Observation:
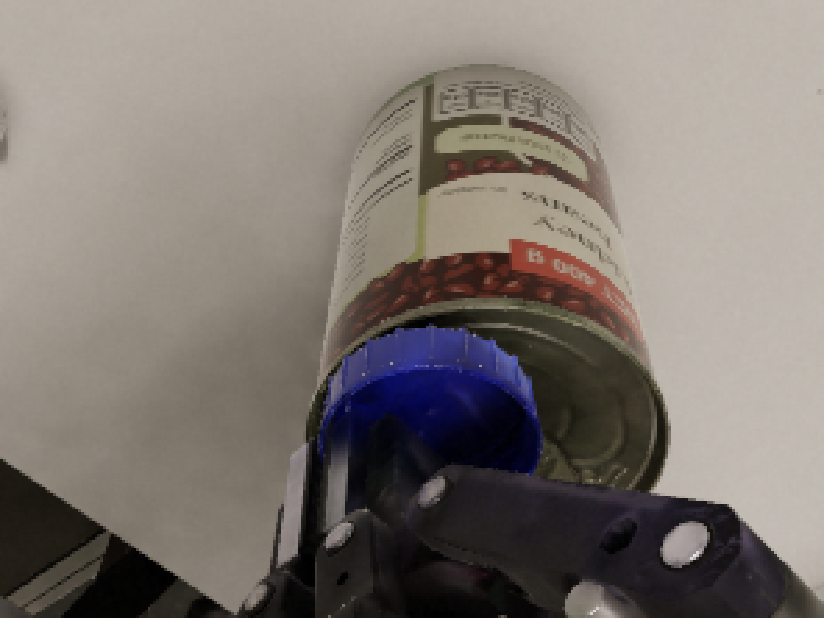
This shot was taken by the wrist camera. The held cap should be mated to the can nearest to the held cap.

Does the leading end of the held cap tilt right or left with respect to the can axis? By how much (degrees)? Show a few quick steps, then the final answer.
Leading end at x=429, y=404
10 mm back along its center line: x=429, y=442
If it were straight, that would be at x=427, y=441
The difference has a component of 1.8 px right
At about 5.59 px/mm, that's 1.8 / 5.59 = 0.3 mm
Its tail end leans asin(0.3 / 10) = 2° that way, so its leading end points left
Final answer: 2° left

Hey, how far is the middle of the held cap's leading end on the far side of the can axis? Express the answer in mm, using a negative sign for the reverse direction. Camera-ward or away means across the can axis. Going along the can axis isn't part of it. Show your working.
Leading end at x=429, y=404, can at x=485, y=451
Gap along the axis ≈ 11.1 mm
Pushed straight in, it lands at x=430, y=366
Its miss has a component of 84.4 px closer to the camera
Scale that way ≈ 3.71 px/mm
Offset = 84.4 / 3.71 = 22.7 mm
Final answer: -22.7

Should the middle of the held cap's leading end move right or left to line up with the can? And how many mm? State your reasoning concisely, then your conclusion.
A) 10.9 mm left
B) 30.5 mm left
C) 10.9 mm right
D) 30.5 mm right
Leading end at x=429, y=404, can at x=485, y=451
Gap along the axis ≈ 11.1 mm
Pushed straight in, it lands at x=430, y=366
Its miss has a component of 54.7 px left
Scale that way ≈ 5.0 px/mm
Offset = 54.7 / 5.0 = 10.9 mm
Final answer: C

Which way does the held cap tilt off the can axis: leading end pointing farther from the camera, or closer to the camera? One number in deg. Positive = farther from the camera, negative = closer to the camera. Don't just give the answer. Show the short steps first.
Leading end at x=429, y=404
10 mm back along its center line: x=429, y=442
If it were straight, that would be at x=427, y=441
The difference has a component of 1.2 px farther from the camera
At about 4.06 px/mm, that's 1.2 / 4.06 = 0.3 mm
Its tail end leans asin(0.3 / 10) = 2° that way, so its leading end points closer to the camera
Final answer: -2

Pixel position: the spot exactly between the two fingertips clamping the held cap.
x=362, y=466

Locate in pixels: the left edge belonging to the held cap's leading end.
x=324, y=406

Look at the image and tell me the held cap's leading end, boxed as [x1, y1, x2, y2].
[325, 324, 533, 476]

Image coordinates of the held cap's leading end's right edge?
x=534, y=402

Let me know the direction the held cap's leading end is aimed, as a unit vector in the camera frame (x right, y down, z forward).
[0.03, -0.66, 0.75]

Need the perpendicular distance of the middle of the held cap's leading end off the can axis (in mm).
25.2
